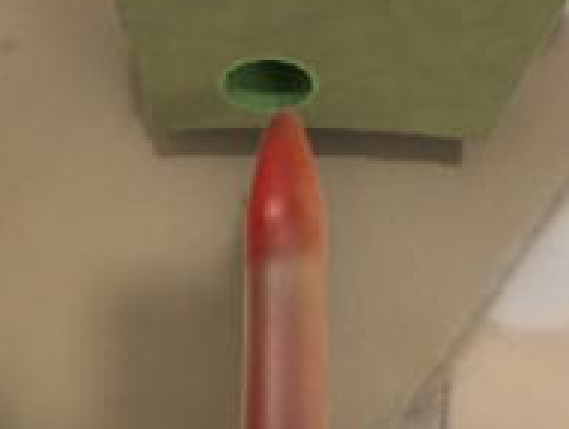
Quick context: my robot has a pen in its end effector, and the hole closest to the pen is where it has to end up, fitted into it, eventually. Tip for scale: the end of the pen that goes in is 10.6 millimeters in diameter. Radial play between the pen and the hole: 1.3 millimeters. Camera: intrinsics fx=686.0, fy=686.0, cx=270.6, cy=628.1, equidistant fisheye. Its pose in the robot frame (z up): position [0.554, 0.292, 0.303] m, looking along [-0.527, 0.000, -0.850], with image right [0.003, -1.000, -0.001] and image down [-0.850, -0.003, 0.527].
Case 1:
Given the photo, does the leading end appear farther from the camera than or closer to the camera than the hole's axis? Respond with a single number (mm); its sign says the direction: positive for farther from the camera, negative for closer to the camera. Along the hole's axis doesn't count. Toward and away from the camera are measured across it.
-1.7
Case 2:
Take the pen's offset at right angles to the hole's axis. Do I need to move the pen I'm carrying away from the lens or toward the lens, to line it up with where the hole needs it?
I need to move it away from the lens.
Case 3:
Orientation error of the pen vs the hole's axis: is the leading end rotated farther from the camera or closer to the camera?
Farther
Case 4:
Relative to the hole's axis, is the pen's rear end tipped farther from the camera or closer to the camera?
Closer
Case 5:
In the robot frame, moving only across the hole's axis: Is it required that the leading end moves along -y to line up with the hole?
No
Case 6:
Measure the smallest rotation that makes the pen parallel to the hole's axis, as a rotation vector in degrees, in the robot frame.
[0, -8, 0]
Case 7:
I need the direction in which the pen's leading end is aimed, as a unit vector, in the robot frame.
[0.84, 0.00, -0.55]
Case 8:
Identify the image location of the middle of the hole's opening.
(268, 85)
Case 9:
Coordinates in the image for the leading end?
(284, 118)
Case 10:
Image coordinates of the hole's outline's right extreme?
(313, 86)
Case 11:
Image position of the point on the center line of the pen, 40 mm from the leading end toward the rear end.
(285, 354)
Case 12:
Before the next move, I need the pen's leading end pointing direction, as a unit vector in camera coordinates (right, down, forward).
[0.01, -1.00, 0.02]
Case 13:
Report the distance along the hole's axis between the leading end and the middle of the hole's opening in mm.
8.0 mm
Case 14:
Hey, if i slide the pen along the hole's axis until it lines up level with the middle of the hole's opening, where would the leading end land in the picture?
(284, 79)
